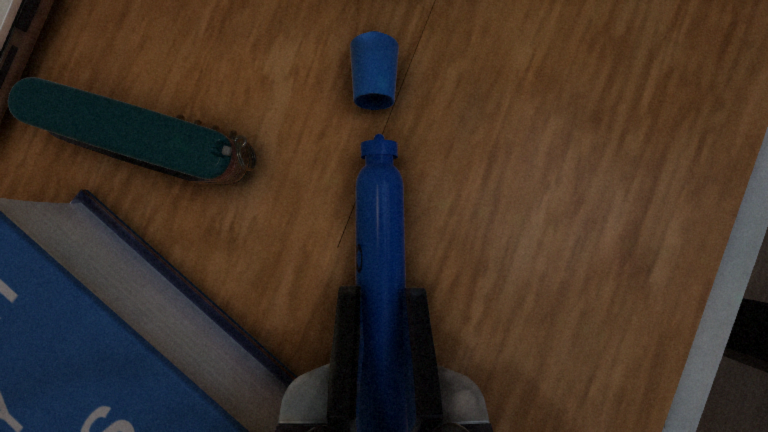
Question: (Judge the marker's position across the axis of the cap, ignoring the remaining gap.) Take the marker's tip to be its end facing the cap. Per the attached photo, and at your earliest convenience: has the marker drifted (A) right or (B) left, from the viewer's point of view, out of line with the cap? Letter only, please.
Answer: A
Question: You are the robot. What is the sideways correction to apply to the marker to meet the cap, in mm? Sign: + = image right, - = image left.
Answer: -2 mm
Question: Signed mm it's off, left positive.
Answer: -2 mm
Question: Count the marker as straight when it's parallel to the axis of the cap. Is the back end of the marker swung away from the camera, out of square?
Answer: Yes
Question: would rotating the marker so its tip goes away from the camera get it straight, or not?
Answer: yes
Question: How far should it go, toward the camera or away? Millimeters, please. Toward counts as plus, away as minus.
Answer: -7 mm
